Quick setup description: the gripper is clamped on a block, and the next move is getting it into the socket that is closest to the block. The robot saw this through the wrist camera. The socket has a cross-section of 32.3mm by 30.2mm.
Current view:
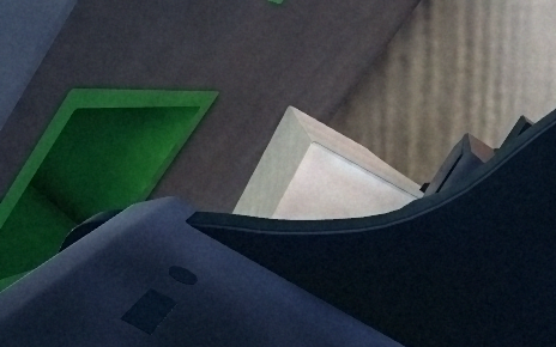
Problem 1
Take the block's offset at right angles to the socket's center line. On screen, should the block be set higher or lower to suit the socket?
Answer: lower
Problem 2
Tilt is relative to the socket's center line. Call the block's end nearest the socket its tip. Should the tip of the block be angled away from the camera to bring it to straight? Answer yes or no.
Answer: yes
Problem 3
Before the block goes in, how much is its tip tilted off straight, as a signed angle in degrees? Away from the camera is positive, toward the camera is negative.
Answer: -24°
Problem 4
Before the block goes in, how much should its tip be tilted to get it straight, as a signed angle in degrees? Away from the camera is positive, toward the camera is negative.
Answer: +24°
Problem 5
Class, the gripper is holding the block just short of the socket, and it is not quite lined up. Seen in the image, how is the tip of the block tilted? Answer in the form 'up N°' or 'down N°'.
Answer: down 18°
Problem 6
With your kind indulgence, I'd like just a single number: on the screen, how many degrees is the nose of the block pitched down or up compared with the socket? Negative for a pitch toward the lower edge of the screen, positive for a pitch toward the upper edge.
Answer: -18°
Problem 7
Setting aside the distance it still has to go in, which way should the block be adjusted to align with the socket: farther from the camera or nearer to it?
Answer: Farther
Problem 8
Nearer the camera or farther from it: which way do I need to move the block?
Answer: Farther from it.
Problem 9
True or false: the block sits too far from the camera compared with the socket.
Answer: False
